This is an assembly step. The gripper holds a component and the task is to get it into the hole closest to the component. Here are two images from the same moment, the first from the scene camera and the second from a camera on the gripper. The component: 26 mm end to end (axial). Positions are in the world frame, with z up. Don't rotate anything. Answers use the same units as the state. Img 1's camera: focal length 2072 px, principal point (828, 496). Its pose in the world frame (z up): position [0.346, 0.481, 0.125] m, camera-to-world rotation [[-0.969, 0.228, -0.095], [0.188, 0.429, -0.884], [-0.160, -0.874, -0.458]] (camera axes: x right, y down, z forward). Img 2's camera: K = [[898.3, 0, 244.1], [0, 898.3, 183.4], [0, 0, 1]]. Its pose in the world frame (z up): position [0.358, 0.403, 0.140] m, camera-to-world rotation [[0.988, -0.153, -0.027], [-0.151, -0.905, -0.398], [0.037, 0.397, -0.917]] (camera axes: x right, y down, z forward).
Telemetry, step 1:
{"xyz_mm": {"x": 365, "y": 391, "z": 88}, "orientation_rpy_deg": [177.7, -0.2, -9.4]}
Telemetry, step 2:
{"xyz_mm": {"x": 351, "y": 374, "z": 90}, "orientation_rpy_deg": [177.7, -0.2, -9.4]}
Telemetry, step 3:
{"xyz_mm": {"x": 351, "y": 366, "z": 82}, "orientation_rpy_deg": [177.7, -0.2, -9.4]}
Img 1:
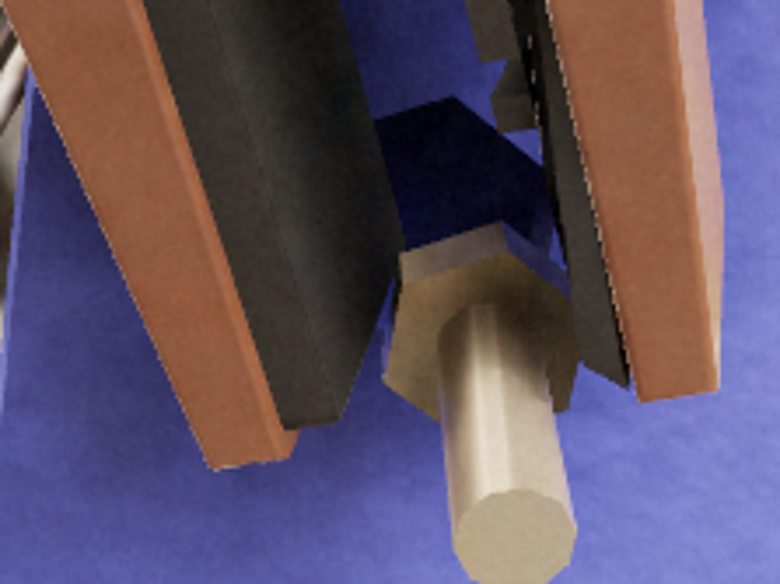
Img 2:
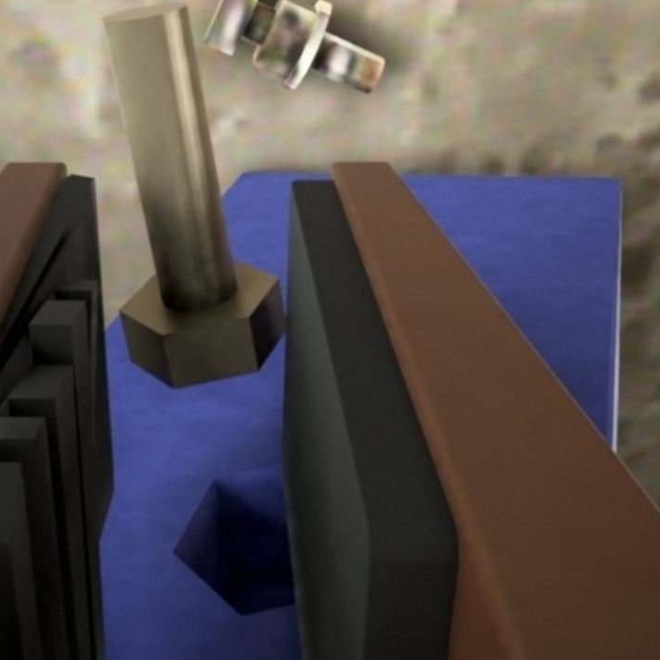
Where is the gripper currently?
{"x": 351, "y": 366, "z": 82}
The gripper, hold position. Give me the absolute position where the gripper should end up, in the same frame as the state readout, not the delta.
{"x": 351, "y": 366, "z": 82}
